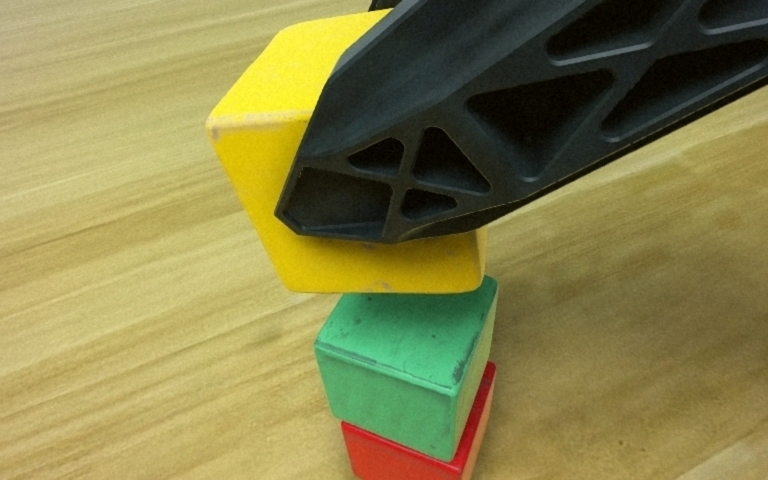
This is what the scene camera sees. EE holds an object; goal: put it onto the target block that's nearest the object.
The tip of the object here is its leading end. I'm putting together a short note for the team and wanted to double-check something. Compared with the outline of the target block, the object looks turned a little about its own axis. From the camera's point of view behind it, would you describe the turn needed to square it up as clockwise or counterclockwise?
Clockwise
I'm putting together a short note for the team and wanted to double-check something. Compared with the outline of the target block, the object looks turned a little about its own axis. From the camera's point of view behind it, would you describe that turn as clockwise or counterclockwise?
Counterclockwise
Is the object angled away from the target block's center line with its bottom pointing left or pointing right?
right
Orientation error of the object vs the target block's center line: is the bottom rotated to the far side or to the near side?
near side
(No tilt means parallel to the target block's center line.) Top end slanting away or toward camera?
away
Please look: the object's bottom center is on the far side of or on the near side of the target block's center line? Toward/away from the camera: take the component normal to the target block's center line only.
near side
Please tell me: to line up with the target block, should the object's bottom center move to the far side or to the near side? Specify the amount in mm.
far side, 5 mm
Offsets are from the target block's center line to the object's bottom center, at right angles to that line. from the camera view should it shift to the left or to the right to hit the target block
to the right
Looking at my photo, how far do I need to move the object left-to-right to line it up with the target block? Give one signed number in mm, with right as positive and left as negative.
+2 mm
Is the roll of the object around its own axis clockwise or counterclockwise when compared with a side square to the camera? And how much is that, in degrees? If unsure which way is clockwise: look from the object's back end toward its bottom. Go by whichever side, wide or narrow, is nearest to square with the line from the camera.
clockwise, 19 degrees
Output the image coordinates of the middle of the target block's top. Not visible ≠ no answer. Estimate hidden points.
(409, 308)
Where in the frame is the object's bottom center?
(396, 228)
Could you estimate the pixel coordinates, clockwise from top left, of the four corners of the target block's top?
(373, 242), (501, 276), (456, 396), (308, 344)
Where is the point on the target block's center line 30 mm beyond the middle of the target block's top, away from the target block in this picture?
(405, 228)
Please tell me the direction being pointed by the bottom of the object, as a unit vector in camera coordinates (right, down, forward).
[0.21, 0.73, 0.65]
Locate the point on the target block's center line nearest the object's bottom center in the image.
(404, 213)
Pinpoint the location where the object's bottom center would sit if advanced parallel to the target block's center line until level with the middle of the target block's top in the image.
(402, 322)
